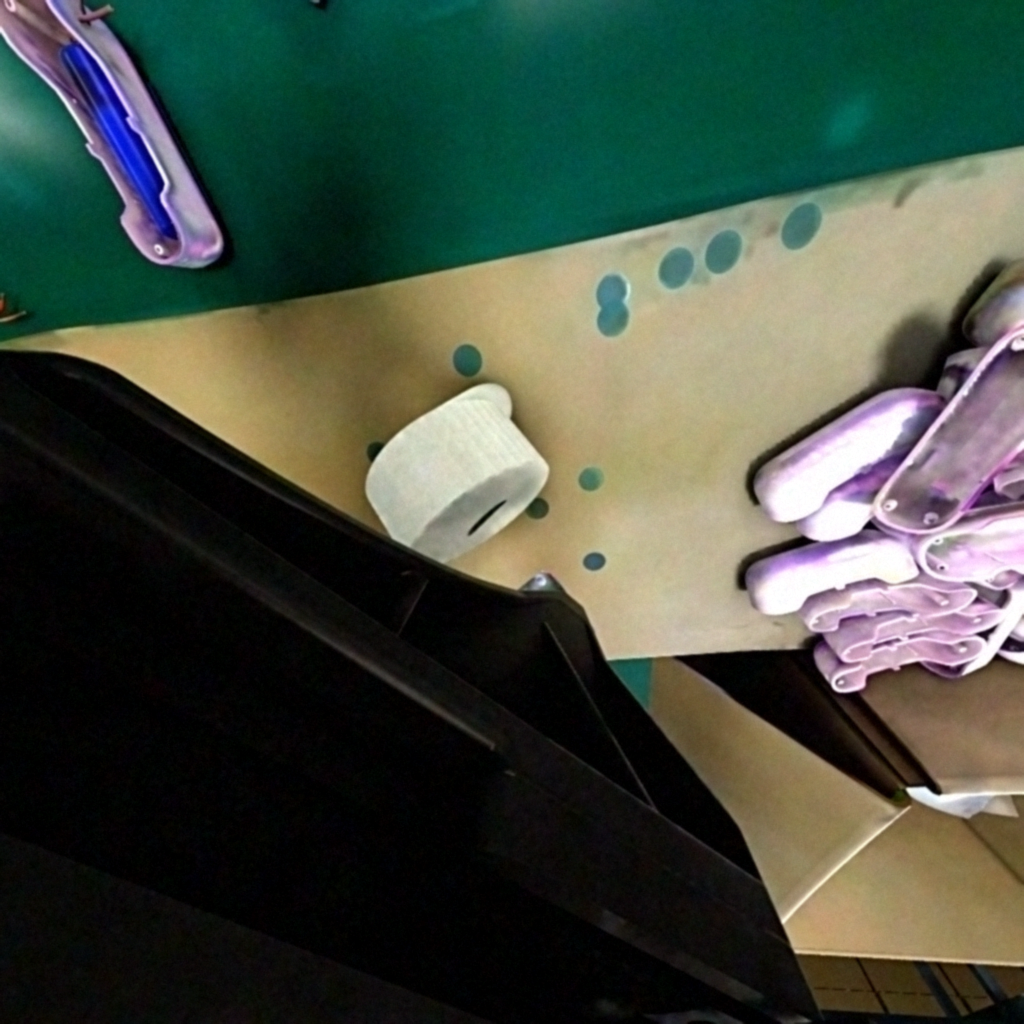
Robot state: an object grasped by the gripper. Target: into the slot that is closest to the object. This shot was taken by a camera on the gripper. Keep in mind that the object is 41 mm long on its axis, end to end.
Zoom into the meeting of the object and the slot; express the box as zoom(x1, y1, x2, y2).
zoom(390, 450, 570, 630)
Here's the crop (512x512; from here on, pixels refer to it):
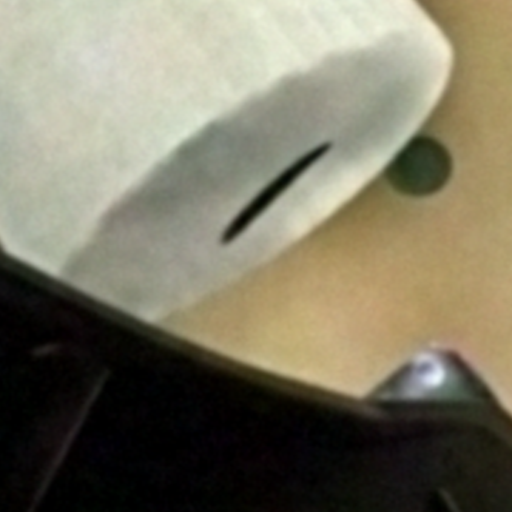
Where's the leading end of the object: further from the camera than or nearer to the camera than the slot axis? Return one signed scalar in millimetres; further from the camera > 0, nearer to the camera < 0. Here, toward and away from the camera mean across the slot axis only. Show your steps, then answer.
Leading end at (391, 374), slot at (267, 196)
Gap along the axis ≈ 32.9 mm
Pushed straight in, it lands at (260, 192)
Its miss has a component of 7.0 px nearer to the camera
Scale that way ≈ 1.9 px/mm
Offset = 7.0 / 1.9 = 3.7 mm
Answer: -3.7
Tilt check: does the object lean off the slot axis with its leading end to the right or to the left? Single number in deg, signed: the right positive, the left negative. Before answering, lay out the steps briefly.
Leading end at (391, 374)
10 mm back along its center line: (435, 434)
If it were straight, that would be at (435, 434)
The difference has a component of 0.4 px to the right
At about 7.28 px/mm, that's 0.4 / 7.28 = 0.1 mm
Its rear end leans asin(0.1 / 10) = 1° that way, so its leading end points to the left
Answer: -1
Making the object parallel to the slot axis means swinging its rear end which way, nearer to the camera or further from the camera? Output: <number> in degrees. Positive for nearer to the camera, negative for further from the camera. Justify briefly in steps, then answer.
If it were straight, the object would be seen about 87° from end-on
It's seen about 88° from end-on
Its rear end leans 88 - 87 = 1° further from the camera, so its leading end points nearer to the camera
Answer: 1
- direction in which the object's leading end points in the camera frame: [-0.59, -0.77, 0.23]
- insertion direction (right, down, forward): [-0.58, -0.77, 0.25]
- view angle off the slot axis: 73°
